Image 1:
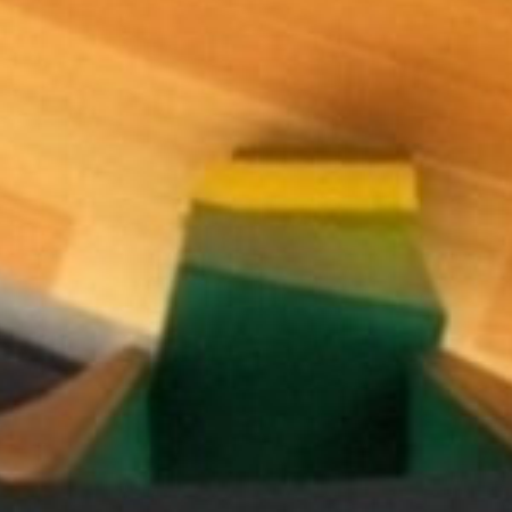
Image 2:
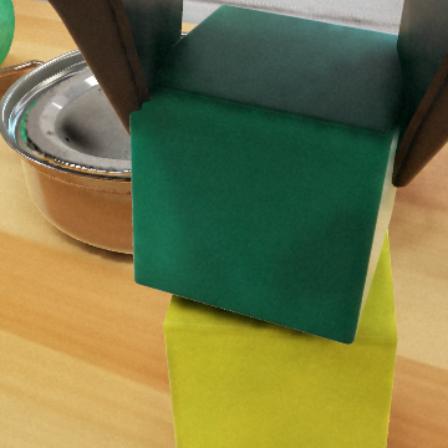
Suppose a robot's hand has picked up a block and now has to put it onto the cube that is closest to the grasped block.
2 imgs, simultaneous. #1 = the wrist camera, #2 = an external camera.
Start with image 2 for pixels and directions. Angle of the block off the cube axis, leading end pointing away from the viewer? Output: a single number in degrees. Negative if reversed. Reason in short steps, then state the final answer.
If it were straight, the block would be seen about 52° from end-on
It's seen about 52° from end-on
Its tail end leans 52 - 52 = 0°
So: 0
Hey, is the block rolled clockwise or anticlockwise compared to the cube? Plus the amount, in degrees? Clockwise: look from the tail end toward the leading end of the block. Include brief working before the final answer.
Across its leading end, its midline runs from (177, 223) to (374, 275)
Matched to the cube, that would run from (170, 236) to (375, 260)
So it's rolled about 12° clockwise
So: 12 deg clockwise
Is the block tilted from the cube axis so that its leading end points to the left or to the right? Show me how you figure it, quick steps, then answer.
Leading end at (272, 248)
20 mm back along its center line: (284, 123)
If it were straight, that would be at (270, 122)
The difference has a component of 14.0 px to the right
At about 7.92 px/mm, that's 14.0 / 7.92 = 1.8 mm
Its tail end leans asin(1.8 / 20) = 5° that way, so its leading end points to the left
So: Left
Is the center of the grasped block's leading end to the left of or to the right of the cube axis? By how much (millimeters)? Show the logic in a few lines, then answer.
Leading end at (272, 248), cube at (286, 257)
Gap along the axis ≈ 1.7 mm
Pushed straight on, it lands at (272, 258)
Its miss has a component of 13.7 px to the left
Scale that way ≈ 7.07 px/mm
Offset = 13.7 / 7.07 = 1.9 mm
So: 1.9 mm left
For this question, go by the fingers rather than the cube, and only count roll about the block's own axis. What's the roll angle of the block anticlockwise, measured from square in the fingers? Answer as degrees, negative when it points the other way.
-13
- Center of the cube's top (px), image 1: (297, 320)
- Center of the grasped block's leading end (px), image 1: (280, 326)
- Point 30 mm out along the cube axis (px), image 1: (280, 408)
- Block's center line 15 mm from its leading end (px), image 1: (283, 367)
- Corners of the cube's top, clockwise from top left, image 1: (177, 206), (417, 209), (415, 426), (180, 421)
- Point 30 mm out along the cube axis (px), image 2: (286, 60)
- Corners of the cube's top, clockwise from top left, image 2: (200, 195), (387, 202), (399, 340), (160, 325)
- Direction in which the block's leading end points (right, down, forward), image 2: [-0.06, 0.86, 0.51]
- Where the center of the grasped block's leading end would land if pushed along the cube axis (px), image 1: (281, 321)
